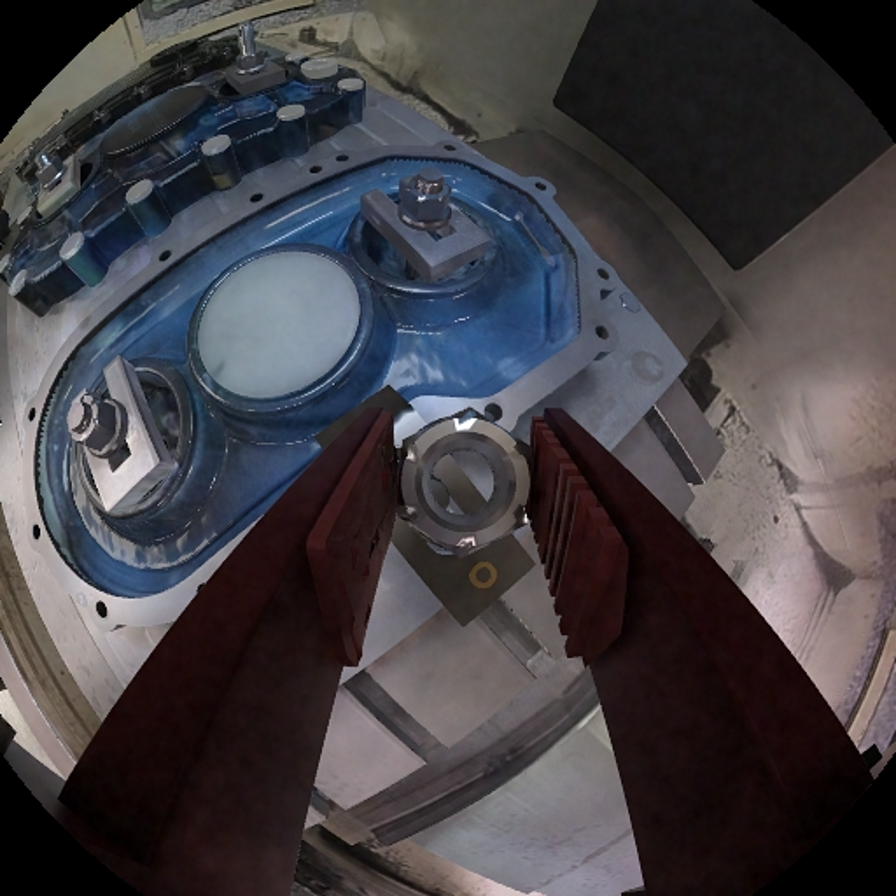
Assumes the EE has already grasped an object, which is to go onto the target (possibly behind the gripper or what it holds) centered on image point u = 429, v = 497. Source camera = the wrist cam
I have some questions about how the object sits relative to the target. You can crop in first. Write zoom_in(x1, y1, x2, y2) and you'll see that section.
zoom_in(370, 380, 570, 580)
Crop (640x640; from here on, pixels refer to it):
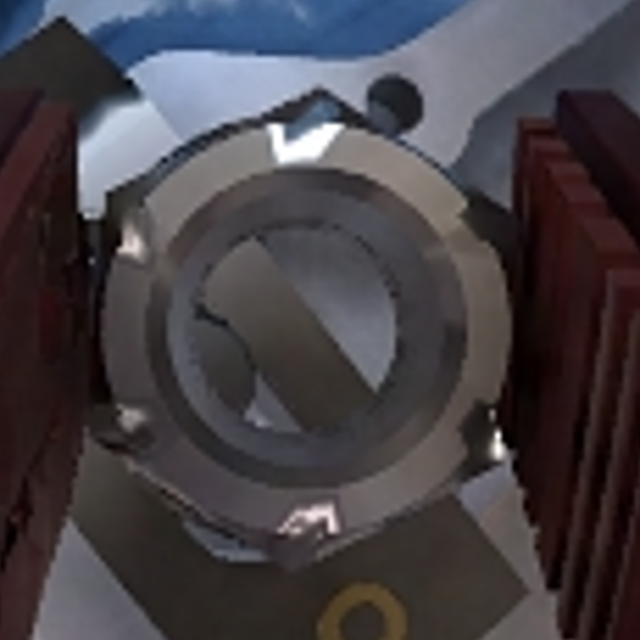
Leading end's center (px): (295, 330)
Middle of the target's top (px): (190, 377)
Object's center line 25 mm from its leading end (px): (307, 327)
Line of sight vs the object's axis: 1.5 deg
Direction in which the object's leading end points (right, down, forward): [0.01, 0.10, 1.00]

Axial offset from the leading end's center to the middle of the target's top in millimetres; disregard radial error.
Can't tell exactly when looking along the axis: roughly 28 to 41 mm. A look from the side would settle it.
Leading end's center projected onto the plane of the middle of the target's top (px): (226, 371)
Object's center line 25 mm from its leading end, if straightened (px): (385, 276)

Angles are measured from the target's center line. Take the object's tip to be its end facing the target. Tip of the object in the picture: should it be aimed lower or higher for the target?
lower

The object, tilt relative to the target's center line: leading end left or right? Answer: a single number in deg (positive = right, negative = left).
+9.8

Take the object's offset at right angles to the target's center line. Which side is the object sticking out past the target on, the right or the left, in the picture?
right

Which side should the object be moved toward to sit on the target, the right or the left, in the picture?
left
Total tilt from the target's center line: 11.7 deg
